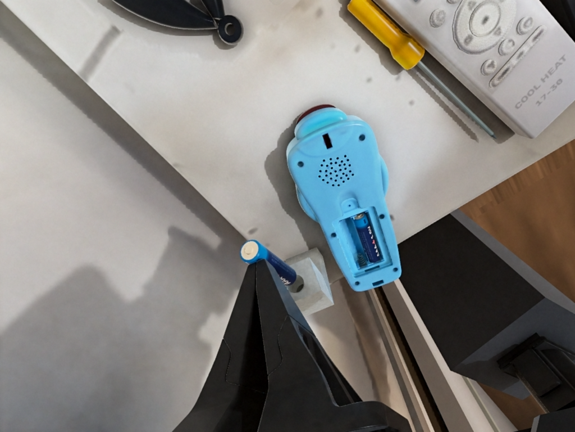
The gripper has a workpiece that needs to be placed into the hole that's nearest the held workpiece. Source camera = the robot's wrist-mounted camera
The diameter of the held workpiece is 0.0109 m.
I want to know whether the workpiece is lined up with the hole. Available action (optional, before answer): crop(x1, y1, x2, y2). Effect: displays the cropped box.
crop(260, 260, 360, 360)
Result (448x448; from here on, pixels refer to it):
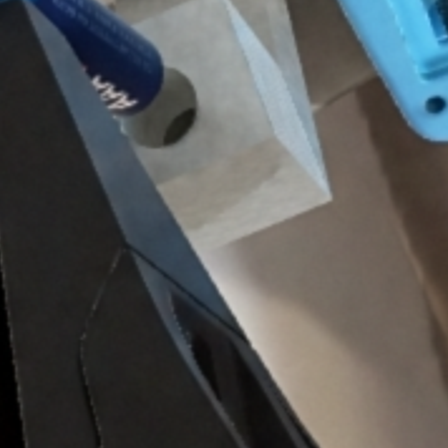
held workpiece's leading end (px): [126, 76]
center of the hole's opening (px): [157, 106]
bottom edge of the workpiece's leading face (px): [126, 118]
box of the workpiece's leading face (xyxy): [88, 35, 165, 118]
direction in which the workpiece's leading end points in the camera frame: [0.38, 0.43, 0.81]
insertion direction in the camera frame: [0.31, 0.46, 0.83]
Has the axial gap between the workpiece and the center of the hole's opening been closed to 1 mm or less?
no
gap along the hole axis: 23.1 mm
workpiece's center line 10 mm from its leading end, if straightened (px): [101, 53]
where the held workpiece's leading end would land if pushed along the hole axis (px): [176, 121]
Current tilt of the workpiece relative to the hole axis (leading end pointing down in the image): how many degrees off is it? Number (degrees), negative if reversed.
-1
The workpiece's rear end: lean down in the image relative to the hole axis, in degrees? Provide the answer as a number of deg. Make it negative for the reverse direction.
1
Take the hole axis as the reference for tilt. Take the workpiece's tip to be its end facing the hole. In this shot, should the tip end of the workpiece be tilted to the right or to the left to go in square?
It should be tilted to the left.
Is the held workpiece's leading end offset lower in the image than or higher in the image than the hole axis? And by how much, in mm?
2.4 mm lower
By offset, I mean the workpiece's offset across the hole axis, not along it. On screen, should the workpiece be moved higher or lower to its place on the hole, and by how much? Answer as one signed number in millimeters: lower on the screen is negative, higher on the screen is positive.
+2.4 mm
